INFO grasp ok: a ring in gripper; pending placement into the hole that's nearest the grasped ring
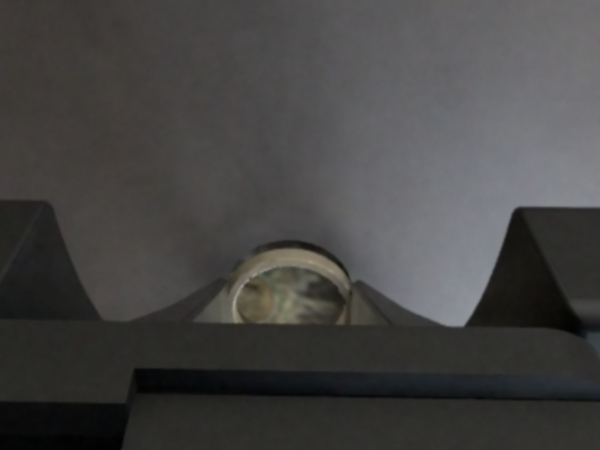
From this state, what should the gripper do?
Move the ring 2.0 mm away from the viewer. Then guide it straight in.

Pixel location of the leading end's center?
(289, 300)

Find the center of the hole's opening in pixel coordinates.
(289, 291)

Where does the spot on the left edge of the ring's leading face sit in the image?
(225, 299)

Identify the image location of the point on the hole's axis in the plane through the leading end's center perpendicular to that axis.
(289, 307)

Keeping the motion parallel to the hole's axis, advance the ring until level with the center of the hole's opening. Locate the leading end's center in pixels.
(290, 284)
